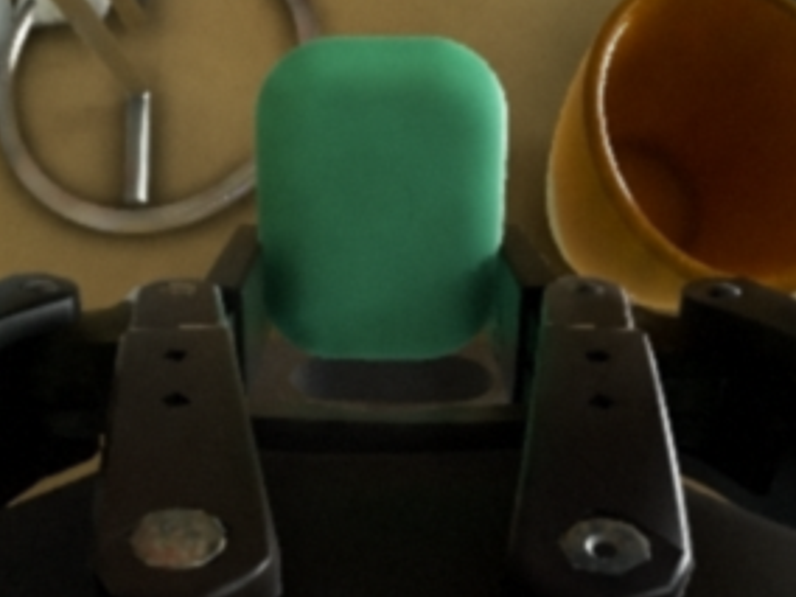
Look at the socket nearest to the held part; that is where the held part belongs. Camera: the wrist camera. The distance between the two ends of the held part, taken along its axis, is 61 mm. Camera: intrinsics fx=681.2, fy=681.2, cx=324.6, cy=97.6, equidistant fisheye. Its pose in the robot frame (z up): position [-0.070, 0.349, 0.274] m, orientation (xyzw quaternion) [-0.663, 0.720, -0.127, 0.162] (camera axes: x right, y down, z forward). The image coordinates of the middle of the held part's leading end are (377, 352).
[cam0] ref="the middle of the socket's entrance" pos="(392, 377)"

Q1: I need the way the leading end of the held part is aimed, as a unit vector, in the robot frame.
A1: [-0.86, 0.08, -0.50]
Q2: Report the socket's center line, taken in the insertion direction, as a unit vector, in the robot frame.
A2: [-0.88, 0.09, -0.46]
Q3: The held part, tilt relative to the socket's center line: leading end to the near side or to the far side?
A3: far side
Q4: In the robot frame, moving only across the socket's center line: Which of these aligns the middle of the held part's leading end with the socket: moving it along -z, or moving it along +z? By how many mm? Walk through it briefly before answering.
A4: Move right ≈ 3.2 mm, along [-0.11, -0.99, 0.02]
Move to the far side ≈ 25.7 mm, along [0.45, -0.07, -0.89]
z: 3.2 × 0.02 + 25.7 × -0.89 = -22.8 mm
Answer: -z, 22.8 mm
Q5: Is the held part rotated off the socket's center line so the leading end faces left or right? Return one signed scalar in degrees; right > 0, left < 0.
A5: 0
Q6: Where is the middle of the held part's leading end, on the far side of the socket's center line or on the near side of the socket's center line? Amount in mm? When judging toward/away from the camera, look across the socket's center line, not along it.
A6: near side, 25.7 mm
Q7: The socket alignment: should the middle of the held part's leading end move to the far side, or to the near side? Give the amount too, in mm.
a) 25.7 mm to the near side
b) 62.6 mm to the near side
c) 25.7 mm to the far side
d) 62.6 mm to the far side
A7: c
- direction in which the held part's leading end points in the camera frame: [0.01, 0.99, 0.11]
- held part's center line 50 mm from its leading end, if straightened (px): (382, 94)
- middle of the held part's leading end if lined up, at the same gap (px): (394, 305)
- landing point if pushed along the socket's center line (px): (375, 432)
